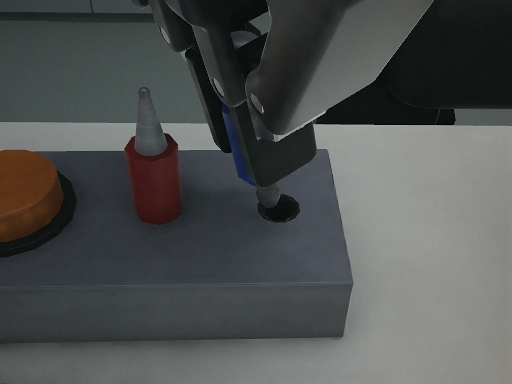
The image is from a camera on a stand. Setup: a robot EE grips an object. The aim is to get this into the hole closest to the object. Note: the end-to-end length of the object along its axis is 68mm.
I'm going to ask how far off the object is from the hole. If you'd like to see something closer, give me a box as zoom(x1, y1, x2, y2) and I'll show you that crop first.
zoom(220, 150, 320, 250)
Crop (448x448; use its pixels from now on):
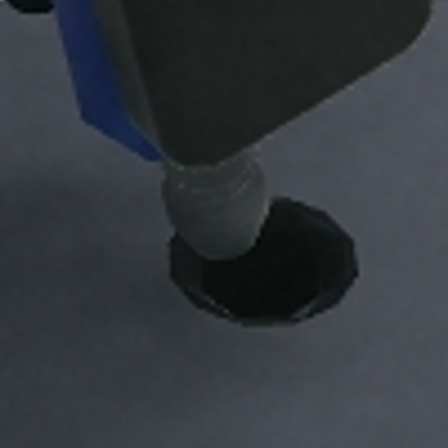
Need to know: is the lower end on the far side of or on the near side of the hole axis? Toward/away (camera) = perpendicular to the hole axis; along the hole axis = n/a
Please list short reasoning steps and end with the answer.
Lower end at [224, 237], hole at [262, 259]
Gap along the axis ≈ 6.7 mm
Pushed straight in, it lands at [222, 300]
Its miss has a component of 43.0 px to the near side
Scale that way ≈ 8.75 px/mm
Offset = 43.0 / 8.75 = 4.9 mm
So: Near side
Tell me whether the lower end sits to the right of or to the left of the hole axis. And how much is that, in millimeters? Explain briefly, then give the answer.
Lower end at [224, 237], hole at [262, 259]
Gap along the axis ≈ 6.7 mm
Pushed straight in, it lands at [222, 300]
Its miss has a component of 38.3 px left
Scale that way ≈ 12.67 px/mm
Offset = 38.3 / 12.67 = 3.0 mm
So: Left, 3.0 mm
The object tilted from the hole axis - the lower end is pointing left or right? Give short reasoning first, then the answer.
Lower end at [224, 237]
10 mm back along its center line: [207, 150]
If it were straight, that would be at [228, 138]
The difference has a component of 20.7 px left
At about 13.52 px/mm, that's 20.7 / 13.52 = 1.5 mm
Its tail end leans asin(1.5 / 10) = 9° that way, so its lower end points right
So: Right
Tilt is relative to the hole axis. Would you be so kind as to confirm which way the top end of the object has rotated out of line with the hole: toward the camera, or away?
Toward
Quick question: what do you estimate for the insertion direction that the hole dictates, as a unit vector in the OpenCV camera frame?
[-0.01, 0.75, 0.67]
